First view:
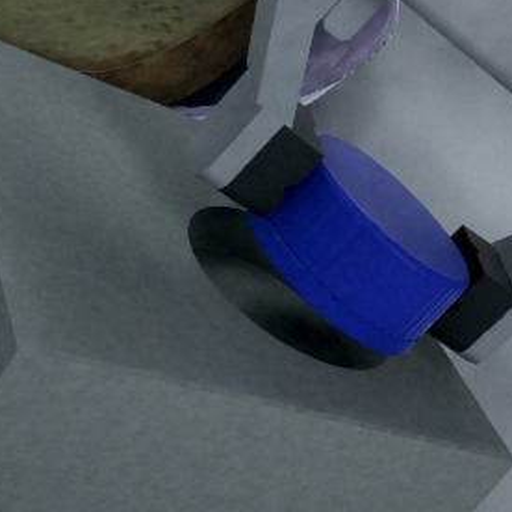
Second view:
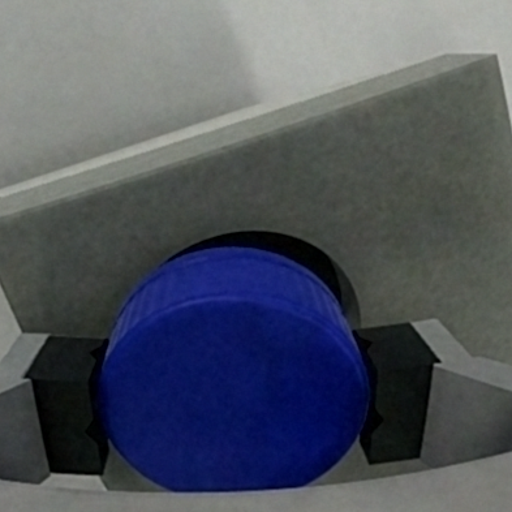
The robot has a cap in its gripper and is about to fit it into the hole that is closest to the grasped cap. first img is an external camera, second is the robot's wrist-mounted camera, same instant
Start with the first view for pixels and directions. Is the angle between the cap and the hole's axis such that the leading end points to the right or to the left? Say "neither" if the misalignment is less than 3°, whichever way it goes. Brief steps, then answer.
Leading end at (328, 272)
10 mm back along its center line: (364, 235)
If it were straight, that would be at (358, 232)
The difference has a component of 7.3 px to the right
At about 5.49 px/mm, that's 7.3 / 5.49 = 1.3 mm
Its back end leans asin(1.3 / 10) = 7° that way, so its leading end points to the left
Answer: Left
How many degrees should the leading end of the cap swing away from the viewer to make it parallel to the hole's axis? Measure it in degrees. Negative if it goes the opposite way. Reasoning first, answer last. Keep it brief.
If it were straight, the cap would be seen about 68° from end-on
It's seen about 72° from end-on
Its back end leans 72 - 68 = 4° away from the viewer, so its leading end points toward the viewer
Answer: 4
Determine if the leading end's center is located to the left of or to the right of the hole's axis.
Right
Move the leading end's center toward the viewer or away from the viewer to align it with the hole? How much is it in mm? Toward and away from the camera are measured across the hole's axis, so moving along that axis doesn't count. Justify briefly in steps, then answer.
The first view: leading end at (328, 272), hole at (291, 284)
The second view: leading end at (230, 354), hole at (245, 344)
Let g be the gap along the axis, d the offset away from the first view's camera, and s the offset to the right in the first view
s ≈ 4.2 mm
In the first view it looks 5.6 mm out along the axis: 0.92 g + 0.4 d = 5.6
In the second view it looks -3.0 mm across the axis (right is positive): -0.69 d - 0.72 s = -3.0
Solving: g = 6.1 mm, d = 0.0 mm
Answer: 0.0 mm
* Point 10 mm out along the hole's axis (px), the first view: (321, 243)
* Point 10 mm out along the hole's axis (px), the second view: (257, 372)
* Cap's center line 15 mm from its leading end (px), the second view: (233, 403)
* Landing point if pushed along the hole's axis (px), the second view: (225, 337)
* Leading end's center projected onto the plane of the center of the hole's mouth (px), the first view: (309, 297)
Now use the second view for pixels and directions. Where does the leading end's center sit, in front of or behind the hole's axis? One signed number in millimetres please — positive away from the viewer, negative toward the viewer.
-2.9
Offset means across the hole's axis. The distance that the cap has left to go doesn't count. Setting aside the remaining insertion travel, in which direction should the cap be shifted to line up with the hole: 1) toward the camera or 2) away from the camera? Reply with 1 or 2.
2
